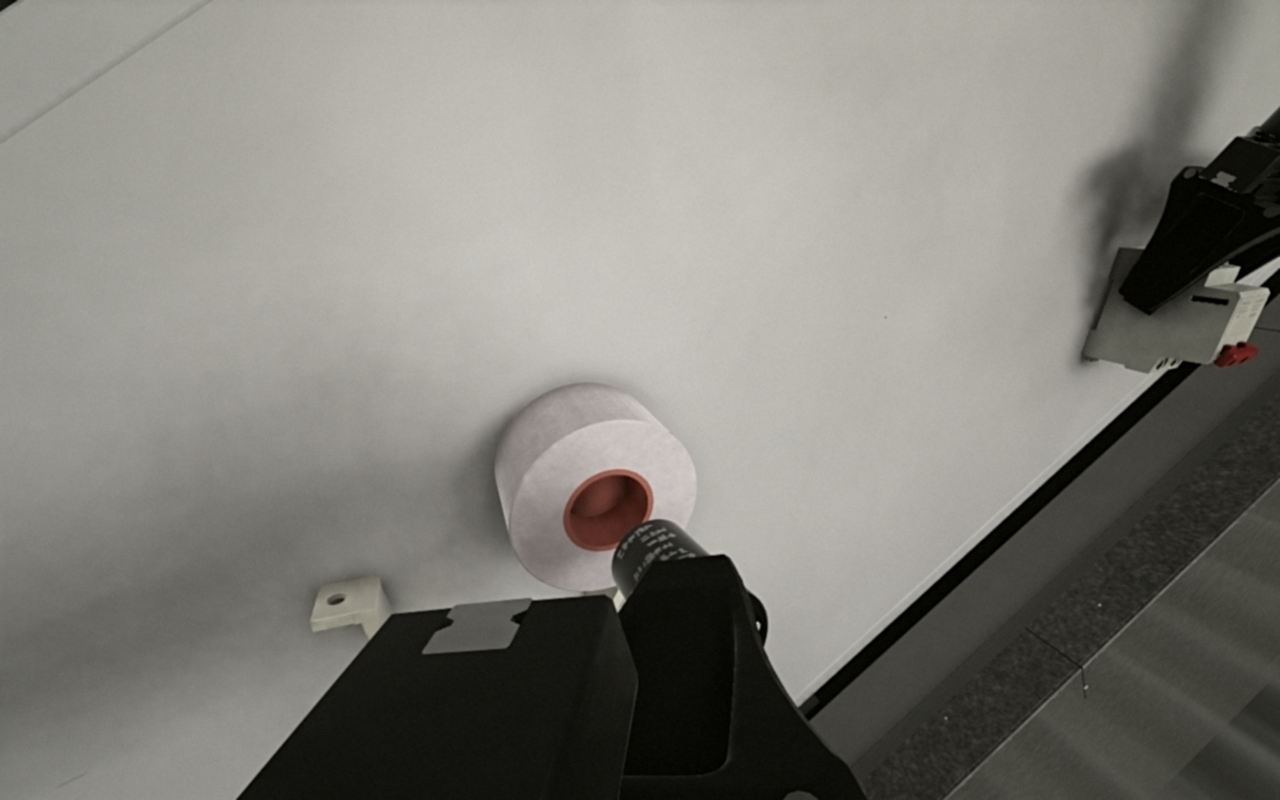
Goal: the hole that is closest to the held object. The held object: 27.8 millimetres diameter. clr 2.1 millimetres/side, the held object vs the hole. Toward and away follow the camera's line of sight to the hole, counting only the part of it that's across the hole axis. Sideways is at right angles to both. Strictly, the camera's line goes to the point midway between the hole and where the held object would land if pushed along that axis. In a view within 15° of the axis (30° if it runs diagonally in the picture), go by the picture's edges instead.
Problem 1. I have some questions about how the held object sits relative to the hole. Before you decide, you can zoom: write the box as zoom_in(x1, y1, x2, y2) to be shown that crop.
zoom_in(510, 380, 750, 620)
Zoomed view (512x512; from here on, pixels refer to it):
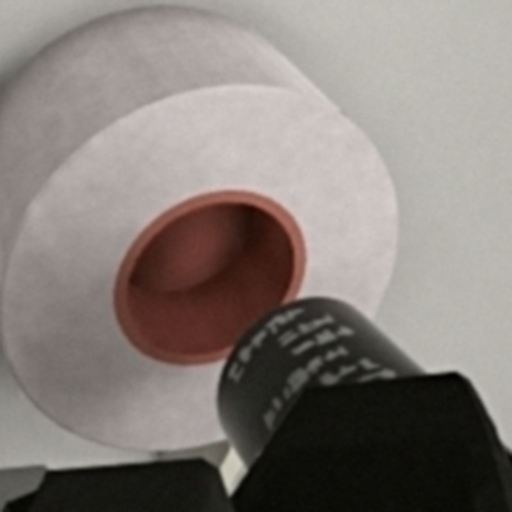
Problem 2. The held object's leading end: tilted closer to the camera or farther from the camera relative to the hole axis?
farther
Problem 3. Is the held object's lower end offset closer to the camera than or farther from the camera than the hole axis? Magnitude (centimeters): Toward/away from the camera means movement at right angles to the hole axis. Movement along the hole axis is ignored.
closer, 0.07 cm
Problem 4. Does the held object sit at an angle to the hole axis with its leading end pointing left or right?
left
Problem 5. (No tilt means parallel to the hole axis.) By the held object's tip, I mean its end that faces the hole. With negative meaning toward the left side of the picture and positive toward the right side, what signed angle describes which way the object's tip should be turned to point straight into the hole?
+5°
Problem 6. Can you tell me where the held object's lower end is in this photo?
[298, 378]
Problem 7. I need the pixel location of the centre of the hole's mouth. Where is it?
[213, 280]
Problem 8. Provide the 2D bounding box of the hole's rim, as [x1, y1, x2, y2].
[126, 201, 294, 355]
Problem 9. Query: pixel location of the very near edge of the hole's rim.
[175, 217]
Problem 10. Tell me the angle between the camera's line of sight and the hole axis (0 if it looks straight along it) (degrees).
39°
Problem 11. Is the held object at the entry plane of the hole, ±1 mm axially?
no
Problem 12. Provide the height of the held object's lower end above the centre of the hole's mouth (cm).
3.18 cm
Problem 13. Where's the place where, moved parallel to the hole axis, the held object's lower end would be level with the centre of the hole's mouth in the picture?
[229, 266]
